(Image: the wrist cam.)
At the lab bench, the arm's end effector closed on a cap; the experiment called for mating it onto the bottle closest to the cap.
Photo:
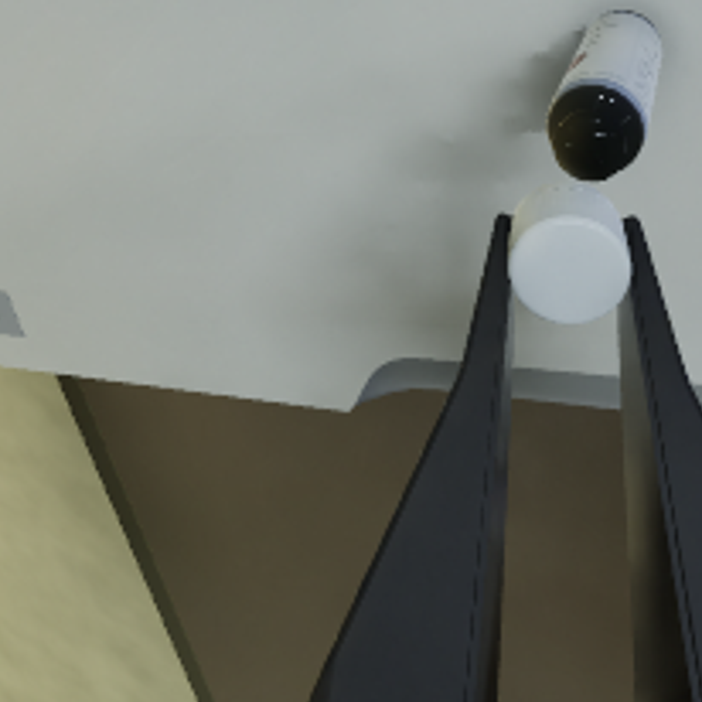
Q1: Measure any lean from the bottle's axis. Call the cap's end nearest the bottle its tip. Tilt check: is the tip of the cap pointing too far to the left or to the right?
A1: left
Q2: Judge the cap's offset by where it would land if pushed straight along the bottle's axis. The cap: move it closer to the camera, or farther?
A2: Closer
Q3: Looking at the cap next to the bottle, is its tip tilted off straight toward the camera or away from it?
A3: Its tip is tilted off away from the camera.
